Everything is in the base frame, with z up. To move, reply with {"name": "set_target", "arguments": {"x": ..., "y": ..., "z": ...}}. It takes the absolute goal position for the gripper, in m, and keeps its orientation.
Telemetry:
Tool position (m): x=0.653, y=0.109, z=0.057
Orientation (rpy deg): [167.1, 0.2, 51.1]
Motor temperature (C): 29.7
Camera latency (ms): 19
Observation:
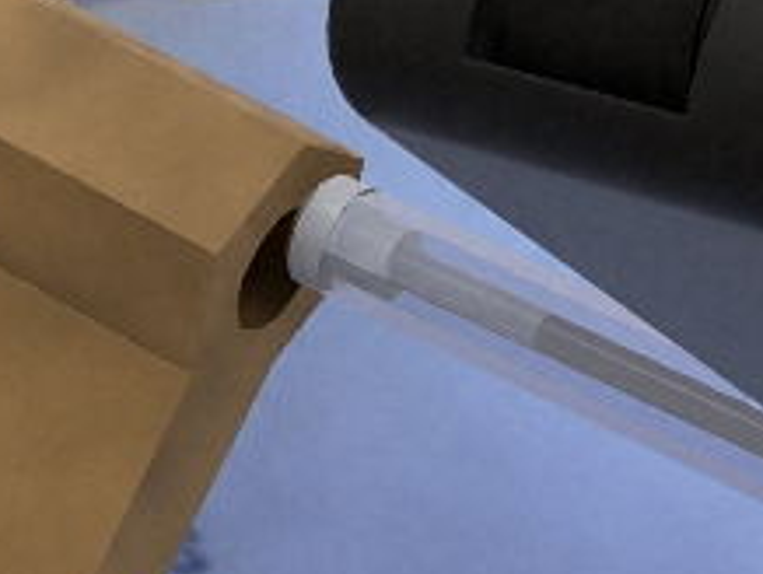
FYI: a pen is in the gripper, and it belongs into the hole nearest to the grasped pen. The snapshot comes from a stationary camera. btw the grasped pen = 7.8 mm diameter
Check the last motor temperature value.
29.7 C
